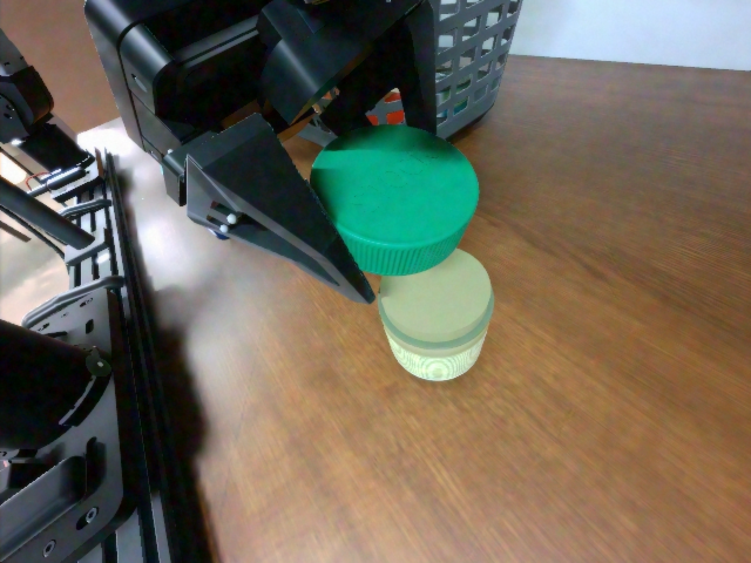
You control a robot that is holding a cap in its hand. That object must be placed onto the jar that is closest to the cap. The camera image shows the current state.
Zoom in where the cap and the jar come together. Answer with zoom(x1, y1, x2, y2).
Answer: zoom(270, 120, 540, 390)
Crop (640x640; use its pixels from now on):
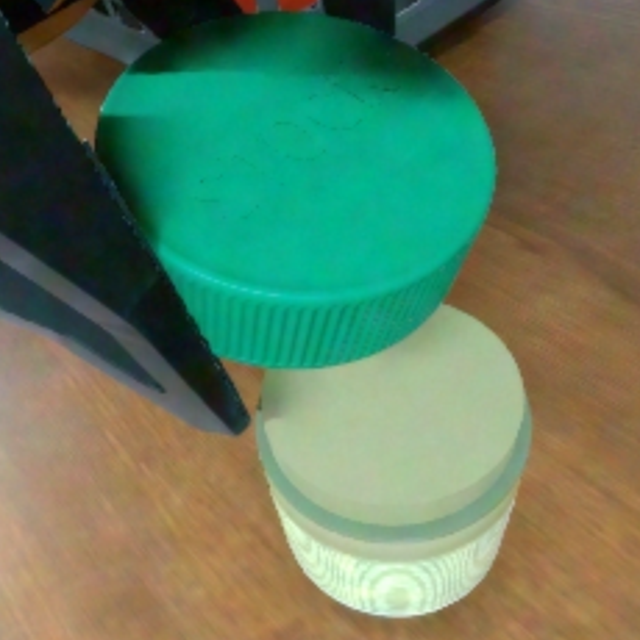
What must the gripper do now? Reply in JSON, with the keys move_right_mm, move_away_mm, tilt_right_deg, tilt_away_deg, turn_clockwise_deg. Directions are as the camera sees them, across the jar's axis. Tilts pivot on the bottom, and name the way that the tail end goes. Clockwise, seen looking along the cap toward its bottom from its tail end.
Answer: {"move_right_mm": 17.0, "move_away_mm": -11.4, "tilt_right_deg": -13, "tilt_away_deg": 10, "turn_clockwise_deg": 0}
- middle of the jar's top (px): [386, 388]
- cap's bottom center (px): [285, 216]
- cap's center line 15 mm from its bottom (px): [294, 156]
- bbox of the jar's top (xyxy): [260, 295, 523, 505]
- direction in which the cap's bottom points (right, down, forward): [-0.04, 0.45, 0.89]
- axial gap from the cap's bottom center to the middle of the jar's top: 44.0 mm
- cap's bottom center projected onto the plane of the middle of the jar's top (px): [310, 358]
